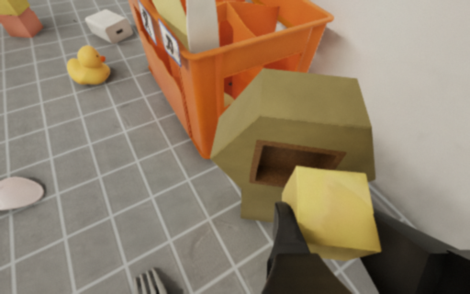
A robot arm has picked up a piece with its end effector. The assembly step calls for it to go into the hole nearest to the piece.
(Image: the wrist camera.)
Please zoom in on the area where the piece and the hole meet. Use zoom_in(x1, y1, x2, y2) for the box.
zoom_in(240, 74, 460, 294)
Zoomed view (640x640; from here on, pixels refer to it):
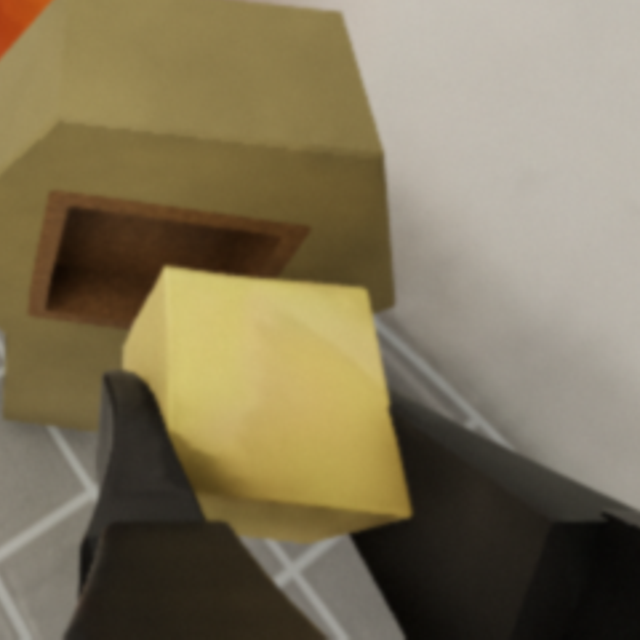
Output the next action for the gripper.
Swing the piece's tail end 3.5° to the near side, pivoting on its leading end. Move the piece 14.5 mm left. Then push it straight in.
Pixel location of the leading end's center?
[231, 317]
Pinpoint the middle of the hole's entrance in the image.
[151, 277]
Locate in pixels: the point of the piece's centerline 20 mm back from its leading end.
[242, 425]
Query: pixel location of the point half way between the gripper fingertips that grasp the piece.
[227, 405]
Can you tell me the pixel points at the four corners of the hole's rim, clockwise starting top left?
[68, 206], [290, 233], [215, 333], [43, 310]
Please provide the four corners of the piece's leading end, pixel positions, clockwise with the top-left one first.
[163, 263], [373, 285], [283, 359], [119, 342]
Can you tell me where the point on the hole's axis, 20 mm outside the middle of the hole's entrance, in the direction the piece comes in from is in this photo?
[153, 370]
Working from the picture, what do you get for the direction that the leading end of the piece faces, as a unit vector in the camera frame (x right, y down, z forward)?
[0.10, -0.84, 0.53]
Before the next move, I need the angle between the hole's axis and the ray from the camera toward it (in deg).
59.3
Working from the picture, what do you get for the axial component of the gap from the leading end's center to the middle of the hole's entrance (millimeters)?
9.8
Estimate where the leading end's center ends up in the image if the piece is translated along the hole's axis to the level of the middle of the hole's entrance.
[226, 272]
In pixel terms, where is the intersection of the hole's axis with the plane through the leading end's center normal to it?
[152, 320]
